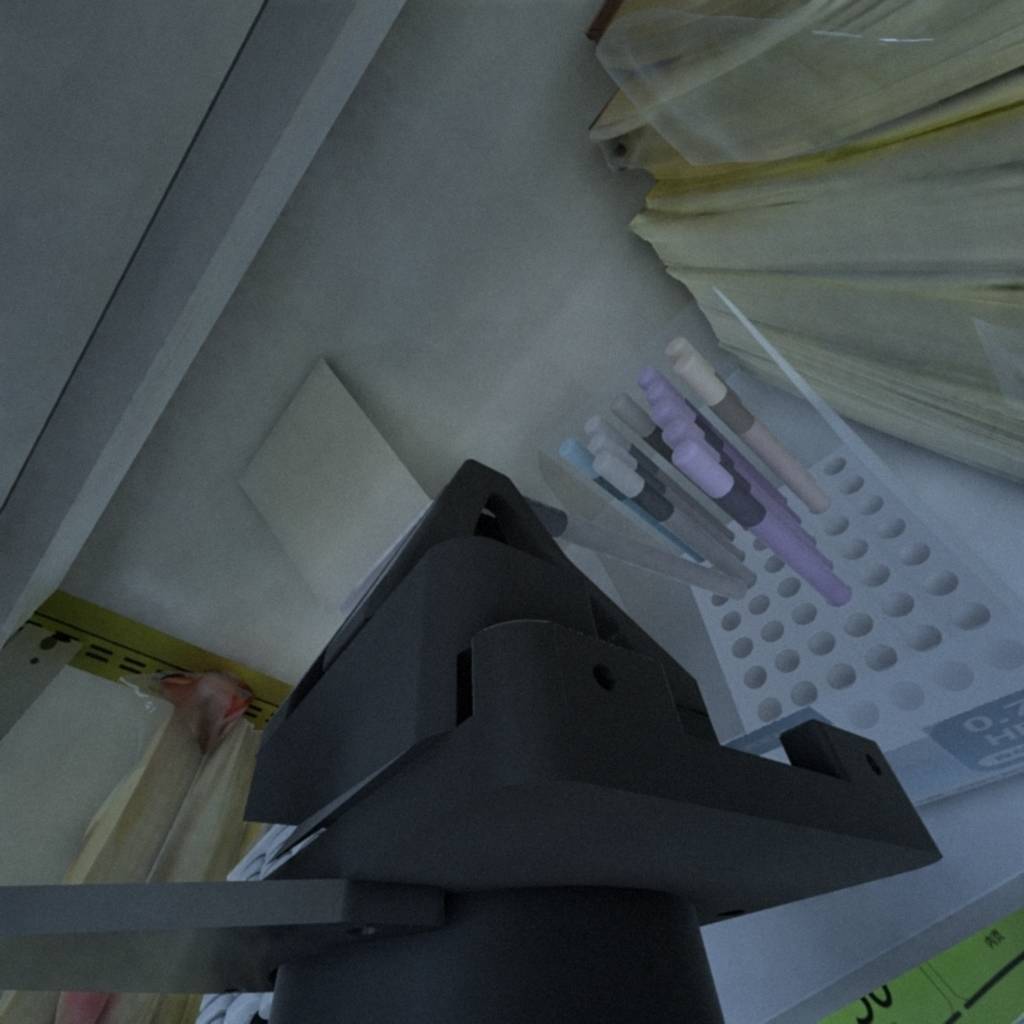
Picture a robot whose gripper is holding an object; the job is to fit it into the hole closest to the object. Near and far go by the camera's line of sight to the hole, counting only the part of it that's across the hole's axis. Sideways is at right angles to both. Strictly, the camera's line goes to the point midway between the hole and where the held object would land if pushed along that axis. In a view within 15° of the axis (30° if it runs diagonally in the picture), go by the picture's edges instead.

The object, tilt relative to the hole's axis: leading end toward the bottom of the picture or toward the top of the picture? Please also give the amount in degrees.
Up, 10.7°
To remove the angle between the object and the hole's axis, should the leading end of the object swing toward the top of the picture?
No
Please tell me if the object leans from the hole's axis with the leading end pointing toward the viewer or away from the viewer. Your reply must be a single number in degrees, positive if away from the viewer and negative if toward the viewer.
+10.1
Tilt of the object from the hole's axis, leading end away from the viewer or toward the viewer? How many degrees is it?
Away, 10.1°
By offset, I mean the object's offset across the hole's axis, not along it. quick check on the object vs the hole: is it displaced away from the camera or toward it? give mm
away from the camera, 2.3 mm
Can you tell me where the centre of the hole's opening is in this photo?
(758, 604)
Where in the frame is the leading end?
(738, 590)
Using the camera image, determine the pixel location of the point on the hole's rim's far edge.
(750, 598)
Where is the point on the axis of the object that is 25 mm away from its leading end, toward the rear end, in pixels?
(701, 577)
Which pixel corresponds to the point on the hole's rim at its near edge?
(766, 610)
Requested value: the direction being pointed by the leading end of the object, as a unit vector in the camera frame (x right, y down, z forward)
[0.80, 0.29, 0.53]
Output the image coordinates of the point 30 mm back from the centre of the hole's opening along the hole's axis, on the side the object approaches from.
(715, 570)
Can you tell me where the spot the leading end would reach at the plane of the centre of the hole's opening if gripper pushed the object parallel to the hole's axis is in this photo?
(753, 602)
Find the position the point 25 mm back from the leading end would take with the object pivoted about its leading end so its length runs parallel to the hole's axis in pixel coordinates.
(702, 561)
